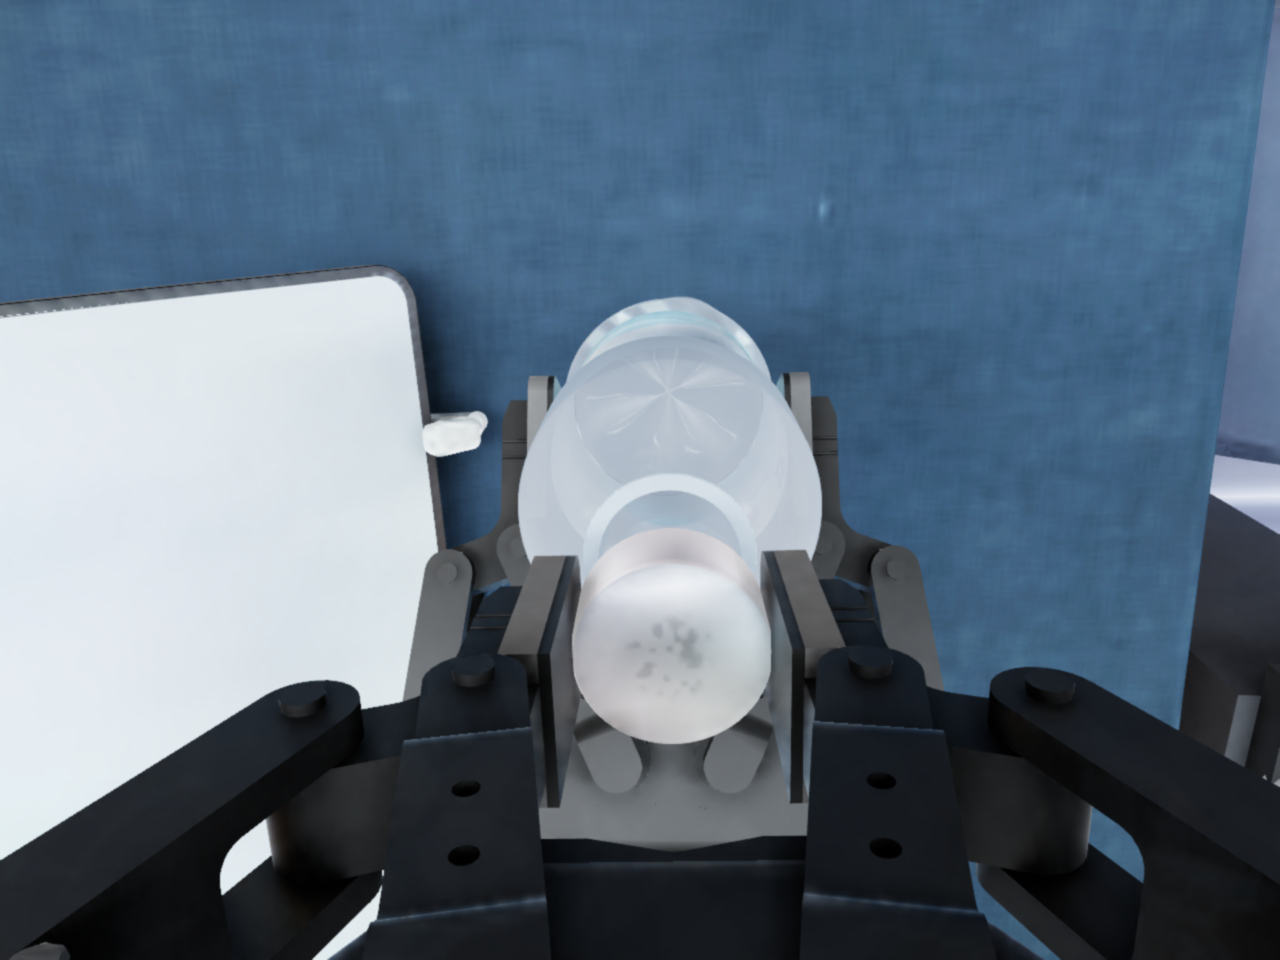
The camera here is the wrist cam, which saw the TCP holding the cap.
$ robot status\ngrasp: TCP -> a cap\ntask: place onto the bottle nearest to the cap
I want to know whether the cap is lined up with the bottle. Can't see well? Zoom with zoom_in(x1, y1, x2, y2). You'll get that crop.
zoom_in(410, 330, 830, 750)
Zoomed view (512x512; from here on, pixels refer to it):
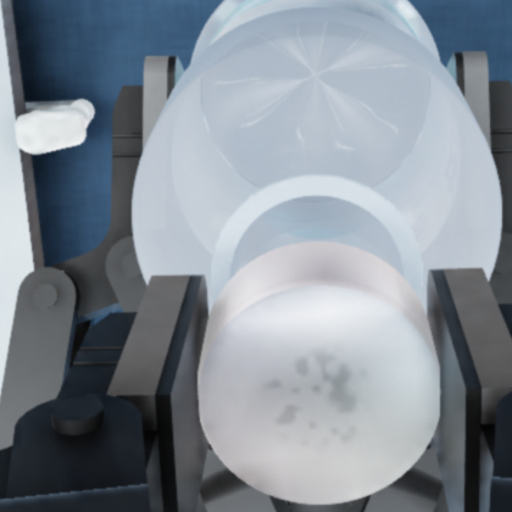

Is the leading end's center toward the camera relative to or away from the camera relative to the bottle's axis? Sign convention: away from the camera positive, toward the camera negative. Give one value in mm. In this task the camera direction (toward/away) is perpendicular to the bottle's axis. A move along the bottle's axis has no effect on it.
3

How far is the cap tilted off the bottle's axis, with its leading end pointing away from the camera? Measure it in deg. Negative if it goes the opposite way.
0.4

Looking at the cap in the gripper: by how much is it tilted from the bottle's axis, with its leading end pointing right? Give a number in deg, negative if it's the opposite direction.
-0.6

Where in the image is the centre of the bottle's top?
(316, 277)

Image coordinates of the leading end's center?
(317, 347)

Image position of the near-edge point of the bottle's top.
(315, 175)

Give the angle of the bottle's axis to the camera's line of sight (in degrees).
21.6°

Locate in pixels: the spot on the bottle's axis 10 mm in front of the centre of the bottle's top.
(316, 304)

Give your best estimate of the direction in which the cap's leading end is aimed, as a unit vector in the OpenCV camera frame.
[0.02, -0.29, 0.96]

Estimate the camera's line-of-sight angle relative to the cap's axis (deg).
24.5°

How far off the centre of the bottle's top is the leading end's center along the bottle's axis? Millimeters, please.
18 mm

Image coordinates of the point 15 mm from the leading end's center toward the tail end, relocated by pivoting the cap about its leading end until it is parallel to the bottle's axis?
(318, 400)

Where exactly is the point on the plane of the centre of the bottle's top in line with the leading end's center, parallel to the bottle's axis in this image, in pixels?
(317, 295)
